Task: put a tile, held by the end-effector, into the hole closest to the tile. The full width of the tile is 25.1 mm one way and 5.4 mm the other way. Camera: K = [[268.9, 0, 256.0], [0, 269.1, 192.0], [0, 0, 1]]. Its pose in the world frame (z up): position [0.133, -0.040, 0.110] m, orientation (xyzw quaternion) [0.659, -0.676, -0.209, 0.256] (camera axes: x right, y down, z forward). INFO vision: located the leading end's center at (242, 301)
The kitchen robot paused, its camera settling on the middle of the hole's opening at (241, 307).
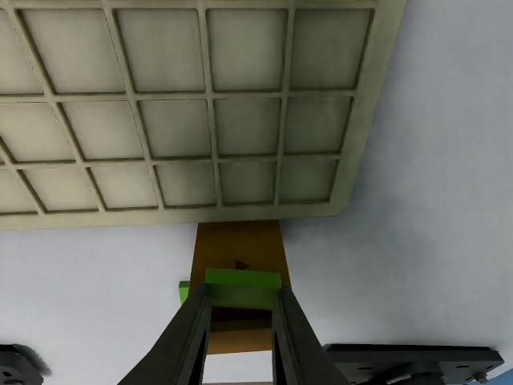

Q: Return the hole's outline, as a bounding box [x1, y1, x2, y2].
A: [203, 293, 278, 322]

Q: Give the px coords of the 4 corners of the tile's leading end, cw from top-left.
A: (212, 292), (273, 297), (273, 310), (210, 306)

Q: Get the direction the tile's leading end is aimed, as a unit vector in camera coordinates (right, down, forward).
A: [-0.06, 0.63, 0.77]

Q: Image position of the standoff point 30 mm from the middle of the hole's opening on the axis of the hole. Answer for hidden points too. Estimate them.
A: (237, 262)

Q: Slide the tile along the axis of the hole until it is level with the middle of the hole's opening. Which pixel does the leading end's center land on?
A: (242, 307)

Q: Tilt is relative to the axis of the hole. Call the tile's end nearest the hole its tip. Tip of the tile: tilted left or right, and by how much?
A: Left by 2°

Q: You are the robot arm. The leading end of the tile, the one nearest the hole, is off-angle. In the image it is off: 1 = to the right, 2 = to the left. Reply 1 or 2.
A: 2

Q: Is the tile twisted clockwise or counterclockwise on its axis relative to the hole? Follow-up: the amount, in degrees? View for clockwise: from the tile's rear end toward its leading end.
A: clockwise, 6°

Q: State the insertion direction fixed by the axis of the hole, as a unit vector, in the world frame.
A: [-1.00, 0.00, 0.00]

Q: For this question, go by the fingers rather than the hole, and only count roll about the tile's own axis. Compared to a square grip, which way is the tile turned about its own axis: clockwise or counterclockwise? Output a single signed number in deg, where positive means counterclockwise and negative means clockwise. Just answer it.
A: -2

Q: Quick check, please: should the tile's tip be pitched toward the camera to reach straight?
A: Yes

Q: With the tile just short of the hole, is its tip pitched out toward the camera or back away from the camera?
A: Back away from the camera

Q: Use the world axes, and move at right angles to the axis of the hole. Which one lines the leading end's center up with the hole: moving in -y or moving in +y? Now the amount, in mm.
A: +y, 1 mm

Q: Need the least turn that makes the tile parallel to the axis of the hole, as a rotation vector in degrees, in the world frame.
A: [0, 12, 2]

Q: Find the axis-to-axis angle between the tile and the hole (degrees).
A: 13°

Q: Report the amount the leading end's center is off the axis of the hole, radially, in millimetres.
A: 1 mm
